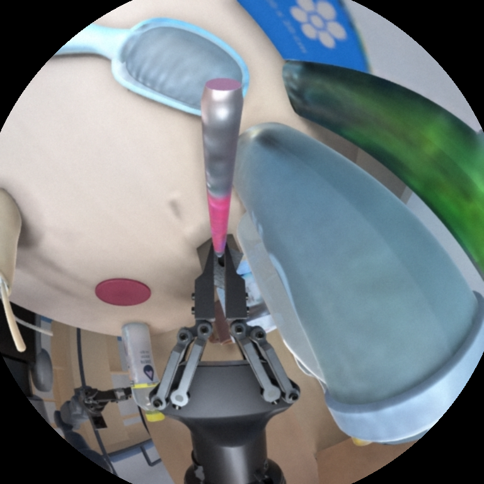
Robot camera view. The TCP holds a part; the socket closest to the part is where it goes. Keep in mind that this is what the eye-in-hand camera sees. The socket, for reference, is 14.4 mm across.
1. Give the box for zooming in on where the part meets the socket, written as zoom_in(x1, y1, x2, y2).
zoom_in(170, 210, 270, 310)
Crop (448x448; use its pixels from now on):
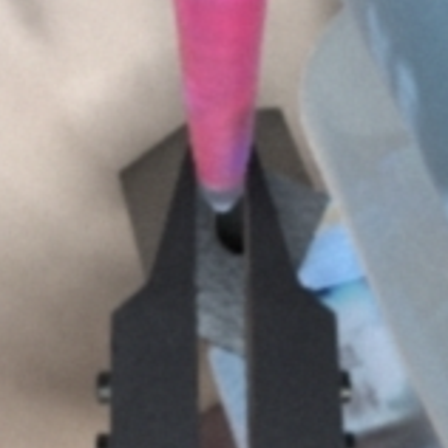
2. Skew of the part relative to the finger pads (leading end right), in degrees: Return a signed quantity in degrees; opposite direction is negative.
+2
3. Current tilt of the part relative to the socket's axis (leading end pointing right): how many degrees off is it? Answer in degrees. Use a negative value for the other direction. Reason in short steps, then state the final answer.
Leading end at [222, 201]
50 mm back along its center line: [221, 126]
If it were straight, that would be at [215, 179]
The difference has a component of 4.9 px right
At about 6.55 px/mm, that's 4.9 / 6.55 = 0.7 mm
Its rear end leans asin(0.7 / 50) = 1° that way, so its leading end points left
Answer: -1
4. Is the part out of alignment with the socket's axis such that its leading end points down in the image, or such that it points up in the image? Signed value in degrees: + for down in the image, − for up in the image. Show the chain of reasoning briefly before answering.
Leading end at [222, 201]
50 mm back along its center line: [221, 126]
If it were straight, that would be at [215, 179]
The difference has a component of 53.2 px up in the image
At about 6.47 px/mm, that's 53.2 / 6.47 = 8.2 mm
Its rear end leans asin(8.2 / 50) = 9° that way, so its leading end points down in the image
Answer: +9
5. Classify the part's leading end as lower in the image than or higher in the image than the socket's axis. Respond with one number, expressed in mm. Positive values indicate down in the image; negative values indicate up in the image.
-3.9
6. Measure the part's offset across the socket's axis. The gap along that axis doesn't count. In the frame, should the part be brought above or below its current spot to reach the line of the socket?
Below
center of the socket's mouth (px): [245, 220]
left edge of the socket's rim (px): [211, 220]
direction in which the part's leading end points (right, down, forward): [-0.11, 0.30, 0.95]
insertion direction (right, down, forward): [-0.10, 0.14, 0.99]
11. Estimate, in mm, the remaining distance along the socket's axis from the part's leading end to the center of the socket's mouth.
Can't tell exactly when looking along the axis: about 0 to 8 mm. A look from the side would help.
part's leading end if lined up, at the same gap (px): [245, 220]
